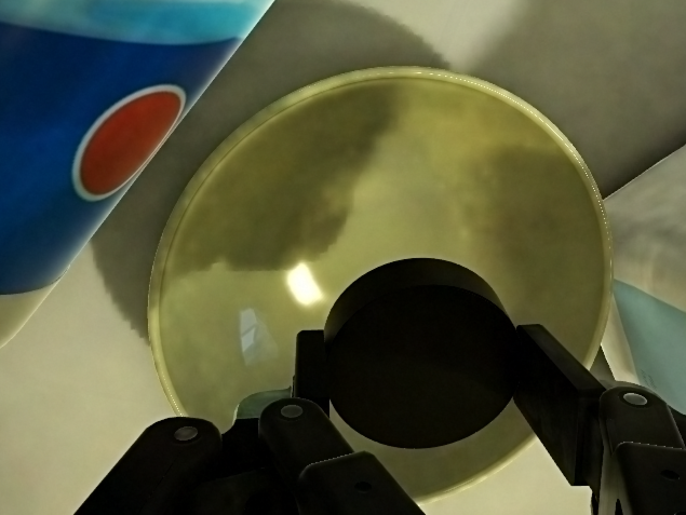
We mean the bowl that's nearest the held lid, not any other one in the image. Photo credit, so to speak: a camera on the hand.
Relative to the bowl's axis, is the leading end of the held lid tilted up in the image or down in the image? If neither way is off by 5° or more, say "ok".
up
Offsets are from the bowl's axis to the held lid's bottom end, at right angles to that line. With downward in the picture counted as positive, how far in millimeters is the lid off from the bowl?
-1.0 mm
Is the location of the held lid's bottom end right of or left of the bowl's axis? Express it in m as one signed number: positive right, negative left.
+0.0002
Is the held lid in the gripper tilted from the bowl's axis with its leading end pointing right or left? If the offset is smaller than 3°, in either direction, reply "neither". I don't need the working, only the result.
right
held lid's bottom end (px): (414, 339)
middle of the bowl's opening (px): (393, 311)
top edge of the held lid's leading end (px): (420, 256)
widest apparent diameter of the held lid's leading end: 184 px
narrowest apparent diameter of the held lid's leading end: 153 px
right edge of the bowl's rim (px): (605, 295)
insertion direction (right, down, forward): [-0.17, -0.26, 0.95]
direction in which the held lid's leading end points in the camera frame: [-0.04, -0.39, 0.92]
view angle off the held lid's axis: 36.0°
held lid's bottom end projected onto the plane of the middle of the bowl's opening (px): (394, 307)
